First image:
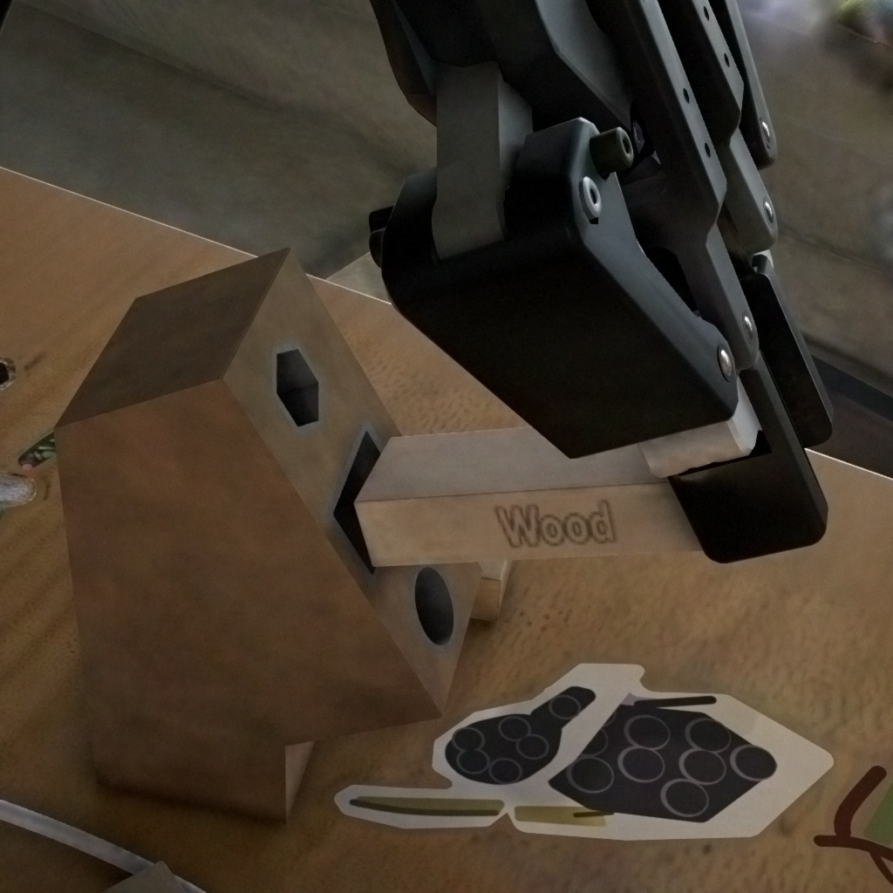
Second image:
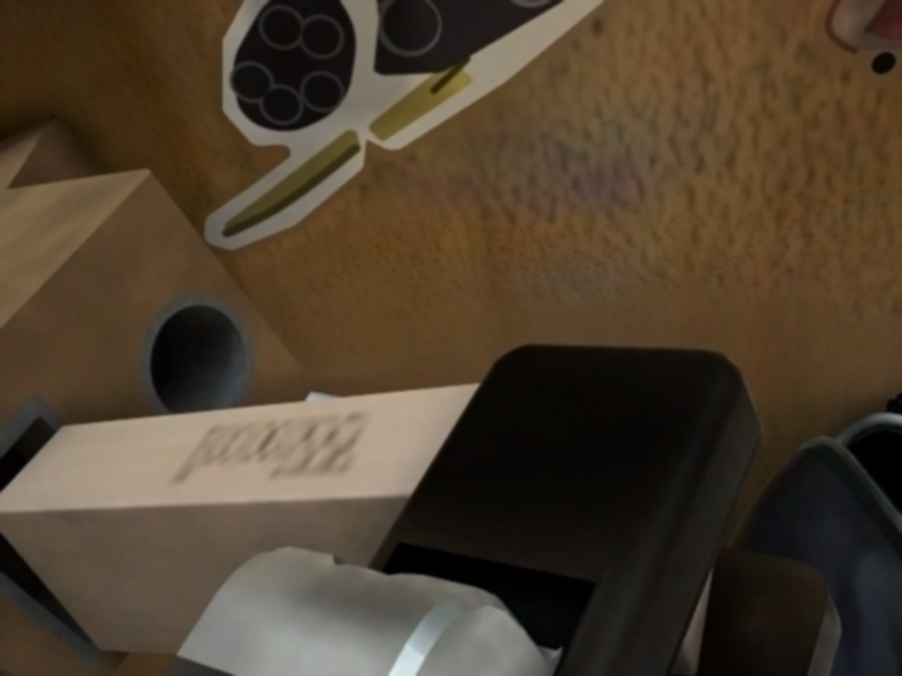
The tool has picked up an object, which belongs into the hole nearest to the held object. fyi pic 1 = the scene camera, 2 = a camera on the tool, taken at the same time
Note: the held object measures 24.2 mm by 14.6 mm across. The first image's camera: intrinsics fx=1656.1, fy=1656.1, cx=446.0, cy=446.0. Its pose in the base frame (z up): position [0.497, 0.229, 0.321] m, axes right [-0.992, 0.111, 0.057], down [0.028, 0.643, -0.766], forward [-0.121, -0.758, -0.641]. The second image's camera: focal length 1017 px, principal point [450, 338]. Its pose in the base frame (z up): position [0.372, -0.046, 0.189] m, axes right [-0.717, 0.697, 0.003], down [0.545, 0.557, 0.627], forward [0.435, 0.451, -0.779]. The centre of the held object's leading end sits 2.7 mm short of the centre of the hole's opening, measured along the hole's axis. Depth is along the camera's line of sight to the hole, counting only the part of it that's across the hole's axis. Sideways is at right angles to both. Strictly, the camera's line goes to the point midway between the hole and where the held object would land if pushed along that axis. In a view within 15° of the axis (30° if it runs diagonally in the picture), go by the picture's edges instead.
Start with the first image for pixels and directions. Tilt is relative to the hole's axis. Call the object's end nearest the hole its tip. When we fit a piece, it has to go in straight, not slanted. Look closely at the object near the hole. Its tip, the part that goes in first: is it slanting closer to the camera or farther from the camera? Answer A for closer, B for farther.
A
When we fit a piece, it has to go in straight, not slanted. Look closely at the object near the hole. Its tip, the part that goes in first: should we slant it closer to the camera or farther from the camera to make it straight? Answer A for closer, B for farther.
B
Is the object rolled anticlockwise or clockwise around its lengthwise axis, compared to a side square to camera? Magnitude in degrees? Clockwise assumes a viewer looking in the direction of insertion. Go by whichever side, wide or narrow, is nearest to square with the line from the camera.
Anticlockwise, 31 deg
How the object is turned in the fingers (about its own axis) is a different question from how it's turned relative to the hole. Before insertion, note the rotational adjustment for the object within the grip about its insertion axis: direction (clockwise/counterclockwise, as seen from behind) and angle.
Counterclockwise, 7°
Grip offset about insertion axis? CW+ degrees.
+7°
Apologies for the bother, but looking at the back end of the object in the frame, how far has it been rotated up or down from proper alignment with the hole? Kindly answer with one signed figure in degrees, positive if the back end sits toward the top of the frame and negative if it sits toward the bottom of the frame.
-10°
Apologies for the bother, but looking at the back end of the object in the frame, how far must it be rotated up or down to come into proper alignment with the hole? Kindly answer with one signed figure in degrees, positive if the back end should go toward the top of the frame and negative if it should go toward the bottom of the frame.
+10°
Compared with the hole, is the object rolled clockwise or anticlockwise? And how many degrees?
Clockwise, 8 deg
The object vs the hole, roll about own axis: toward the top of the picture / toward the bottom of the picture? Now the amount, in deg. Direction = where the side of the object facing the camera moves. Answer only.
Up, 8 deg
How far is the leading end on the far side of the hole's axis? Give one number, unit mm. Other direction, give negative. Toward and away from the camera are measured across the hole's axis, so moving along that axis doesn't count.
0
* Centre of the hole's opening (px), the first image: [369, 501]
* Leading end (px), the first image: [380, 501]
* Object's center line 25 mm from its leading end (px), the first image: [504, 493]
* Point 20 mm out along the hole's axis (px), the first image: [460, 479]
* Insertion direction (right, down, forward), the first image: [-0.88, 0.23, 0.42]
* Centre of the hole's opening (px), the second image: [65, 532]
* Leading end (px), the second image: [81, 538]
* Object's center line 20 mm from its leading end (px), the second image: [202, 536]
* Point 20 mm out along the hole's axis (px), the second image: [163, 557]
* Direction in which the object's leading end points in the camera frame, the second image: [-0.86, 0.11, 0.50]
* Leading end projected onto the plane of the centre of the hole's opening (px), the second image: [68, 535]
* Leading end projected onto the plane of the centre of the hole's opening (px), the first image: [368, 504]
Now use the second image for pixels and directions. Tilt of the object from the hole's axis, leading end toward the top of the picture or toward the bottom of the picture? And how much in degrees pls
Down, 10 deg
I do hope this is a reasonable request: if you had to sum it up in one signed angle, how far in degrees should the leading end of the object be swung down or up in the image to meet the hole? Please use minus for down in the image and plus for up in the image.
+10°
